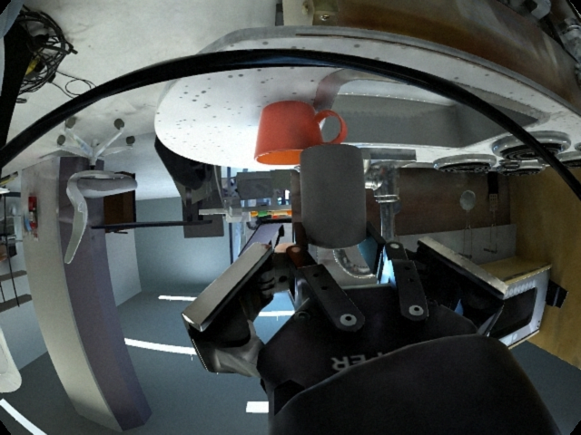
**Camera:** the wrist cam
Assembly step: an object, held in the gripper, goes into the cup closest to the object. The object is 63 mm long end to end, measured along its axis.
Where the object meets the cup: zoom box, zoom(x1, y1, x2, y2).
zoom(200, 30, 490, 320)
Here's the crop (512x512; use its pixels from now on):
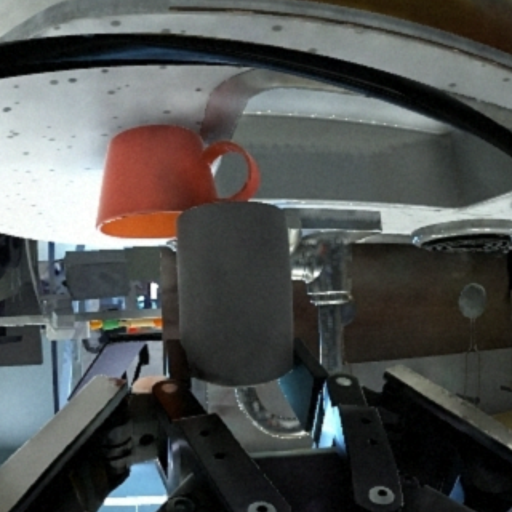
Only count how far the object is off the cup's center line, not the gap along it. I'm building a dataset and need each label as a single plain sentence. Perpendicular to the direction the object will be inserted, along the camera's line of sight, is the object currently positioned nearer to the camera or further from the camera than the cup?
It is positioned nearer to the camera.
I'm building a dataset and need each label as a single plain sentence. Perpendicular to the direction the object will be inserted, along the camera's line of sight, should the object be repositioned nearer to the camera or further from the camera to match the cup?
It should be repositioned further from the camera.
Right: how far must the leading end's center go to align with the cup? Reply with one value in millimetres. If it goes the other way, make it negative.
-29.9
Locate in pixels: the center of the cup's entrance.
(159, 227)
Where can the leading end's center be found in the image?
(231, 217)
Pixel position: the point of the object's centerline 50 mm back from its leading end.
(237, 347)
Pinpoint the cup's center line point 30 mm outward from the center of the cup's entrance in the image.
(163, 293)
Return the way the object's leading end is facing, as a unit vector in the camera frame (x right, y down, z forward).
[-0.03, -1.00, 0.03]
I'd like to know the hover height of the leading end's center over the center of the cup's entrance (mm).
3.4 mm
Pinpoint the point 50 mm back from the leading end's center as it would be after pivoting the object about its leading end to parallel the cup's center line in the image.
(238, 347)
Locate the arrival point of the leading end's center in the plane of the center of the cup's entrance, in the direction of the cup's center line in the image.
(230, 209)
